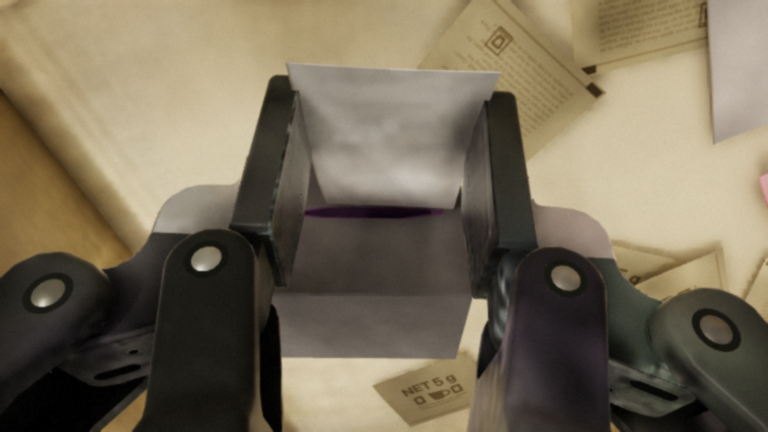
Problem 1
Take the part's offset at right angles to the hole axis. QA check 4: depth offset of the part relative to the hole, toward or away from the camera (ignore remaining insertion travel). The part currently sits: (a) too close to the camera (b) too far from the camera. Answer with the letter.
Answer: b
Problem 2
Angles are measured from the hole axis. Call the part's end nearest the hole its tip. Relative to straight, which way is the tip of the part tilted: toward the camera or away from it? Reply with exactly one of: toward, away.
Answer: away
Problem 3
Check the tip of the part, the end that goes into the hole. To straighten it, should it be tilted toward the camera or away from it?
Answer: Toward the camera
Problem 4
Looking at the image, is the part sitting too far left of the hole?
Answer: No
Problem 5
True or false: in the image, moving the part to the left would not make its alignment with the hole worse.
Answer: True
